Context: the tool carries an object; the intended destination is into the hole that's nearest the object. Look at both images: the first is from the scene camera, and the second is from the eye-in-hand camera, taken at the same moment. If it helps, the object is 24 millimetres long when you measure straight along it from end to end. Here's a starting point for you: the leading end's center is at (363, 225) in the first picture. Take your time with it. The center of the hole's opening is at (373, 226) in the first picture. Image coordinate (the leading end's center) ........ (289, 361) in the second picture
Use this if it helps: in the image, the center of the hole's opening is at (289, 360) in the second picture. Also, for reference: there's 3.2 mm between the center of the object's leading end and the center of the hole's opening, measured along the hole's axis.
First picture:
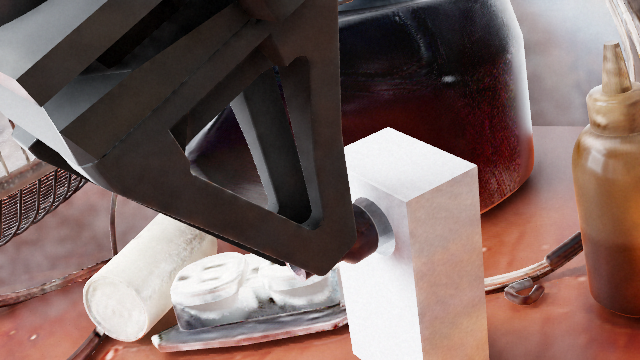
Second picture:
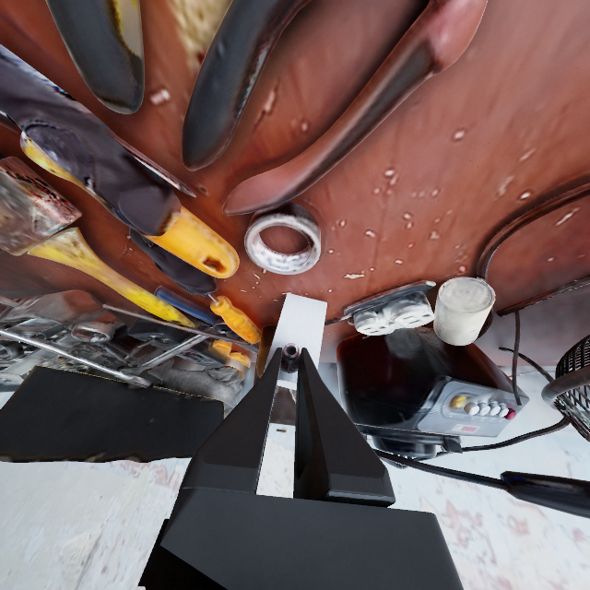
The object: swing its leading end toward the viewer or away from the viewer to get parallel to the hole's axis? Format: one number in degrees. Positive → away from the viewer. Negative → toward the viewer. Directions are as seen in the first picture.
1
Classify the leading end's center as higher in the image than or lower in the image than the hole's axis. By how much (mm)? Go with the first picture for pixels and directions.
higher, 1.5 mm
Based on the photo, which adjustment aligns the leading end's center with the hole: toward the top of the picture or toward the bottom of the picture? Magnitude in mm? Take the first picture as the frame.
down, 1.5 mm
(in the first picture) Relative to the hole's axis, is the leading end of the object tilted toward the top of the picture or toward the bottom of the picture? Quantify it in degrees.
up, 2 deg
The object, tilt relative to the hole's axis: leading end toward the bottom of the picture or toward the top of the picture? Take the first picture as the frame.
up
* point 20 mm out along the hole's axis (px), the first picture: (316, 255)
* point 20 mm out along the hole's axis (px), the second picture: (291, 352)
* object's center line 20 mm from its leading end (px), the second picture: (291, 352)
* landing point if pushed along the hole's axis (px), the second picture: (289, 363)
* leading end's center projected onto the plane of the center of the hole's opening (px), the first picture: (372, 221)
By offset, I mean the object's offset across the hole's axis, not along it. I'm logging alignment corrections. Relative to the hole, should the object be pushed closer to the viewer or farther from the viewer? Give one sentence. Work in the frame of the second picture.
It should be pushed farther from the viewer.
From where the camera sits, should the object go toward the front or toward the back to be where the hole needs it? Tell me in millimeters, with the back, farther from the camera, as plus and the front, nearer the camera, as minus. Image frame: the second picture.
+1.8 mm
